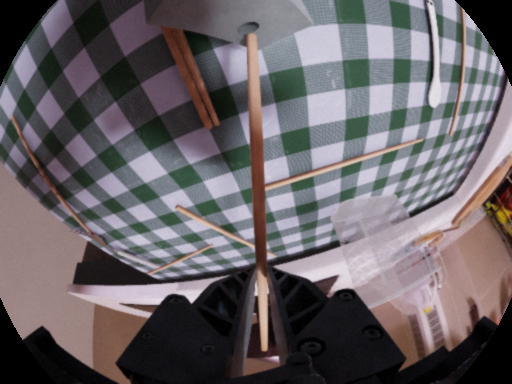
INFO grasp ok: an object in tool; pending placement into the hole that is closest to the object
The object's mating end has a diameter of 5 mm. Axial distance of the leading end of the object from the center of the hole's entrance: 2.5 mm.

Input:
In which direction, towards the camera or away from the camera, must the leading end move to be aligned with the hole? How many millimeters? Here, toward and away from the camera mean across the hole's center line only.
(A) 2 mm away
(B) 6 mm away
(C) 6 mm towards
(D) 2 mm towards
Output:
D
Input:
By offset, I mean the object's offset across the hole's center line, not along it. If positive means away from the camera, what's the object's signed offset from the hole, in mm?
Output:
+2 mm
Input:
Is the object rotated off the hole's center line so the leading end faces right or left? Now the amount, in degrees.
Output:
Right, 14.4°
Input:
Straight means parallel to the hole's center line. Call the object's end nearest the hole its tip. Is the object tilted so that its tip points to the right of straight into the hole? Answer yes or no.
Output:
yes
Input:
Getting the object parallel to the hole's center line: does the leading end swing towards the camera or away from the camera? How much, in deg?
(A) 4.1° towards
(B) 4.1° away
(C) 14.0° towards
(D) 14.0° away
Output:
B
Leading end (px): [251, 34]
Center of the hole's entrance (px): [248, 28]
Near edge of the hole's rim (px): [246, 22]
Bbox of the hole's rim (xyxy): [237, 21, 259, 34]
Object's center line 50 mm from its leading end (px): [256, 144]
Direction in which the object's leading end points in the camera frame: [-0.04, -0.93, -0.35]
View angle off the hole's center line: 56.4°
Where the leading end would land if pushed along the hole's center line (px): [249, 30]
